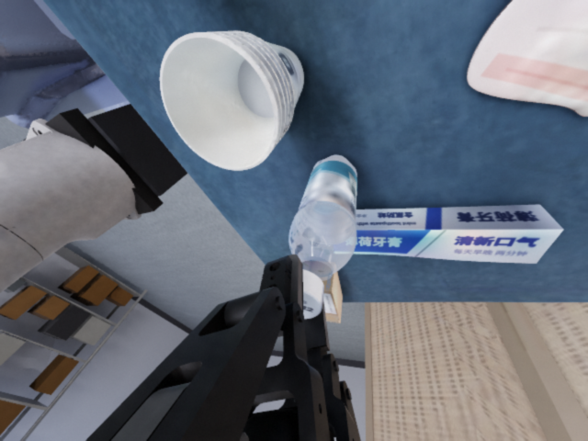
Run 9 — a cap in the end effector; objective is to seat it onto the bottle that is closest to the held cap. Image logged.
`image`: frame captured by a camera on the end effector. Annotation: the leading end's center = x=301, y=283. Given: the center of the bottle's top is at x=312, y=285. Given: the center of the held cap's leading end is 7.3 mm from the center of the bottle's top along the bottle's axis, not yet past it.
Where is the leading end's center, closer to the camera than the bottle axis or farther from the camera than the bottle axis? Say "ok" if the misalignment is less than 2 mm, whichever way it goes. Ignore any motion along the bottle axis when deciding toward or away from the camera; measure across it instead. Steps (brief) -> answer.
Leading end at x=301, y=283, bottle at x=312, y=285
Gap along the axis ≈ 7.3 mm
Pushed straight on, it lands at x=303, y=274
Its miss has a component of 8.9 px closer to the camera
Scale that way ≈ 0.76 px/mm
Offset = 8.9 / 0.76 = 11.7 mm
Answer: closer
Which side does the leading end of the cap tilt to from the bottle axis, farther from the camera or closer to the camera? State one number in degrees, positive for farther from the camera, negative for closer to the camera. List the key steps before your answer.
If it were straight, the cap would be seen about 60° from end-on
It's seen about 53° from end-on
Its tail end leans 60 - 53 = 7° closer to the camera, so its leading end points farther from the camera
Answer: 7
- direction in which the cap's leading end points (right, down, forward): [0.21, -0.57, 0.79]
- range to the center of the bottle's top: 15.6 cm
